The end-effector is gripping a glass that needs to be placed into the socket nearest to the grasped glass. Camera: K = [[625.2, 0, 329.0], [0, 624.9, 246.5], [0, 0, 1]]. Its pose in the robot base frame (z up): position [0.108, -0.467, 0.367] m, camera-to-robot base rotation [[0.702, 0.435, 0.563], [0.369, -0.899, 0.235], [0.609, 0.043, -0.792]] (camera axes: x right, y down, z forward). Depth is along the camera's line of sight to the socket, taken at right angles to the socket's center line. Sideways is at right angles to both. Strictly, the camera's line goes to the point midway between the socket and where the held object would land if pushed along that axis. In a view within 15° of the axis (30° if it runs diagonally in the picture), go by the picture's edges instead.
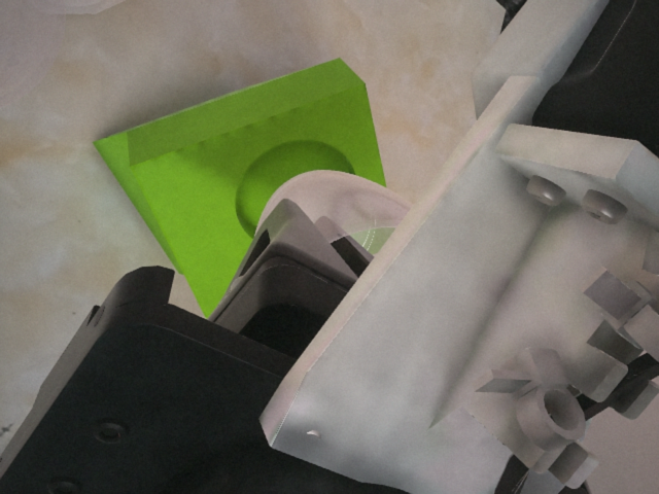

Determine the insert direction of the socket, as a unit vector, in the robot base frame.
[0.00, 0.57, -0.82]
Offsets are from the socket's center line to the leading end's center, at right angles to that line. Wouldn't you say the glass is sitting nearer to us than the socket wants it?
Yes
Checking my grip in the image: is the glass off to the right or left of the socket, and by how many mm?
Right, 2 mm
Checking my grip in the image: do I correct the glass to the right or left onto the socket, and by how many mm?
Left, 2 mm
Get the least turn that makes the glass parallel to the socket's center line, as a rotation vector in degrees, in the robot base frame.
[4, 6, 4]
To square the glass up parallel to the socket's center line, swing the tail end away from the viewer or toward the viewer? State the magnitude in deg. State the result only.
9 degrees away
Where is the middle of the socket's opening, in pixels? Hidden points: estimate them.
(297, 197)
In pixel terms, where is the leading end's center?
(318, 224)
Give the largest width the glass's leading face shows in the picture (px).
117
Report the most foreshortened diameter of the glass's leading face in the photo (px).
103
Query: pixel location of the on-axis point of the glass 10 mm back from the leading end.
(323, 234)
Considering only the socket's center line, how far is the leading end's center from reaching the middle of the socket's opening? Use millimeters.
31 mm
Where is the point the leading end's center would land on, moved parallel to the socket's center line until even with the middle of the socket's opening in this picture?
(299, 188)
